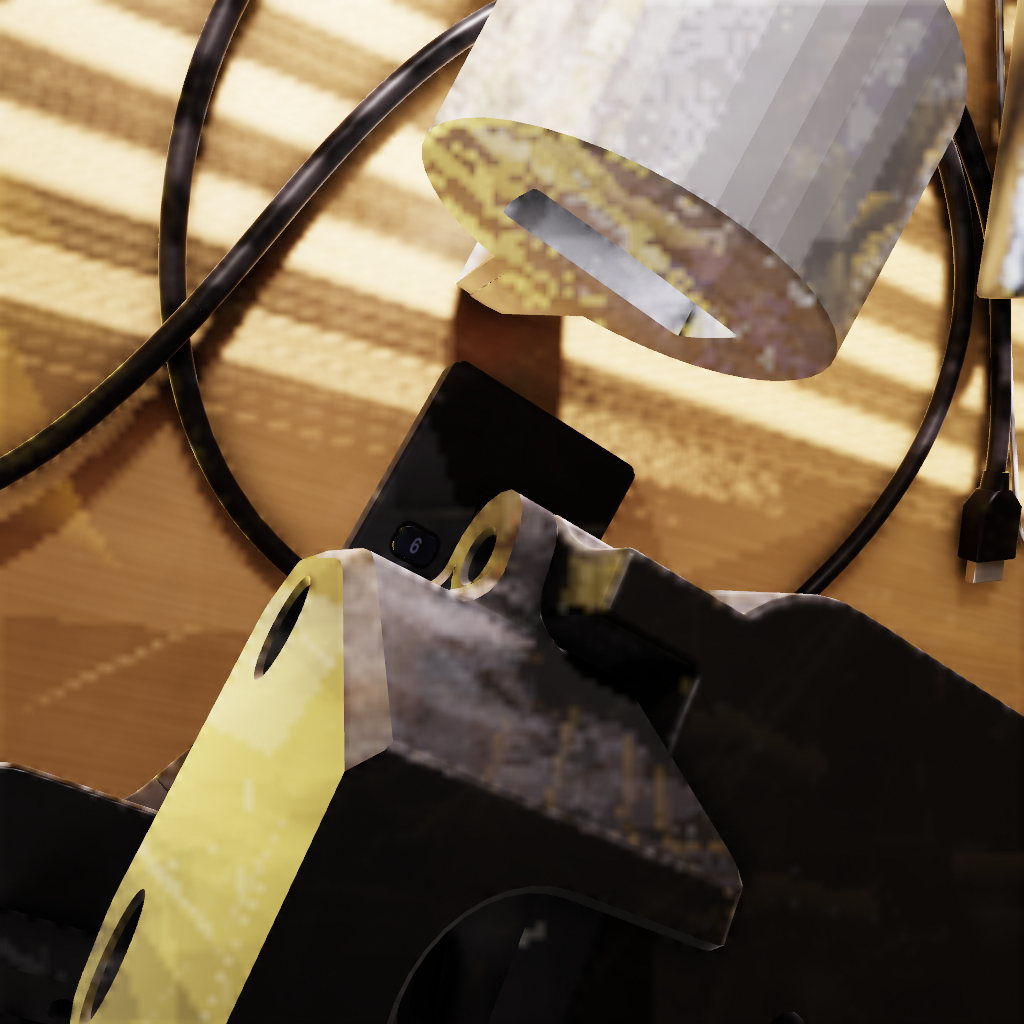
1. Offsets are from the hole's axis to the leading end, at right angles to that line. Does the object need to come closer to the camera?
Yes.
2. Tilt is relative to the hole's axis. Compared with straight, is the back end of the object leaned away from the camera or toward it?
Toward the camera
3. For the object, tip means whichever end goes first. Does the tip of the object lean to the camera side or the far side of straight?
It leans to the far side, by 4°.
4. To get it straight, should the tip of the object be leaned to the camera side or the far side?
Lean it 4° to the camera side.
